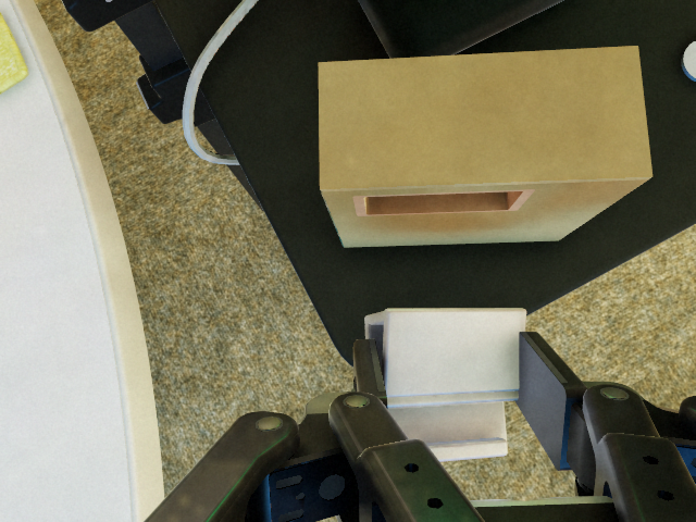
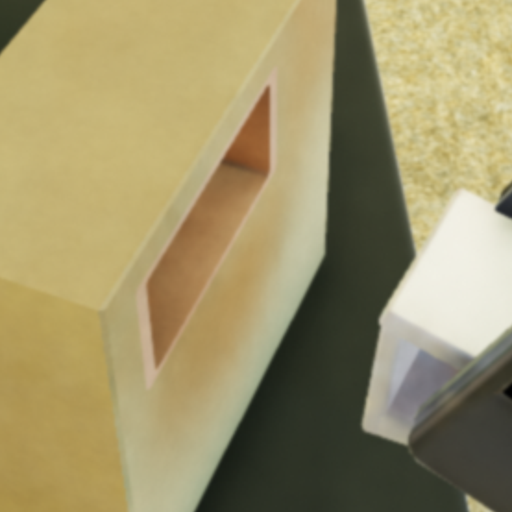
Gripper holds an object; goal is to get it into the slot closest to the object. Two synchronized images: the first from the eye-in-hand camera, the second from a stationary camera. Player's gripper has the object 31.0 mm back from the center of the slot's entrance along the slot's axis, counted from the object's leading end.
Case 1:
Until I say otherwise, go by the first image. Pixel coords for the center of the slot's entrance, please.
(439, 203)
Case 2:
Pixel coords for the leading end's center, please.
(444, 310)
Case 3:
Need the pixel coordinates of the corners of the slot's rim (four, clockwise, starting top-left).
(363, 197), (523, 191), (508, 209), (366, 214)
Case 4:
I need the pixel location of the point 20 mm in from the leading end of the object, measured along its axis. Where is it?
(448, 380)
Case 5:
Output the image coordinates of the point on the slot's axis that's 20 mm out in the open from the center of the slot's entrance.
(442, 271)
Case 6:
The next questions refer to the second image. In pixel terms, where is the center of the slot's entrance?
(214, 222)
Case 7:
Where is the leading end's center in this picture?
(409, 299)
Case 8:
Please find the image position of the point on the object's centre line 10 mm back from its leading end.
(475, 319)
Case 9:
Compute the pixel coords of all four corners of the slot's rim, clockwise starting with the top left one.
(269, 81), (269, 174), (155, 372), (145, 282)
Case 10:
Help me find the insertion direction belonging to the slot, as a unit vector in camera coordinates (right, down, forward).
[-0.92, -0.28, 0.29]
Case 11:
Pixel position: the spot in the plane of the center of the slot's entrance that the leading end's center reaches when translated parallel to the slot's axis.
(215, 238)
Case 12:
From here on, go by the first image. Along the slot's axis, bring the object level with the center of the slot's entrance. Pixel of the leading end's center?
(439, 207)
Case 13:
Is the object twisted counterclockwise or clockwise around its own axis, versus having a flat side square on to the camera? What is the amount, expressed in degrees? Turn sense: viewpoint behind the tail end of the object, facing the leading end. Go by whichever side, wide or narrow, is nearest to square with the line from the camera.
27° clockwise
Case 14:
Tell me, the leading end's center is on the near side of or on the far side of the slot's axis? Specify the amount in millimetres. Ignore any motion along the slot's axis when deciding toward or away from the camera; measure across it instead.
3.9 mm to the far side
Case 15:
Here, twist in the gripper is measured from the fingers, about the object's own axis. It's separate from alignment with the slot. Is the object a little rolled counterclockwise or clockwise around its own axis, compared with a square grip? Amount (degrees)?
16° clockwise
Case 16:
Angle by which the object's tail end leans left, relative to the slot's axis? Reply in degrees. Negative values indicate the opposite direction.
-1
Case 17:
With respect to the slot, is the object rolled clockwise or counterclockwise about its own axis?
Clockwise
